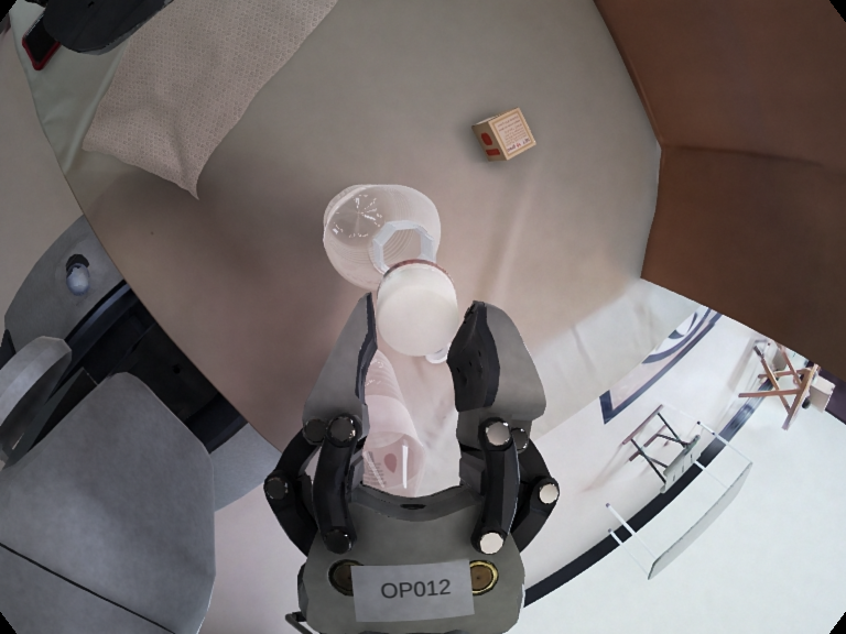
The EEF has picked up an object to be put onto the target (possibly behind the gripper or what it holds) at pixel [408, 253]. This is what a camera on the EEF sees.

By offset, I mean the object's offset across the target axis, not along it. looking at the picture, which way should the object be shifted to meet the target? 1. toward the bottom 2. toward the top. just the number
2
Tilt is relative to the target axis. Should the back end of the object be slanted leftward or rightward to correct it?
It should be slanted rightward.
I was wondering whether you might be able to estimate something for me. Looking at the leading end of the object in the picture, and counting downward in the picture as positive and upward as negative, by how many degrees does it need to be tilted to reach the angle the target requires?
+8°
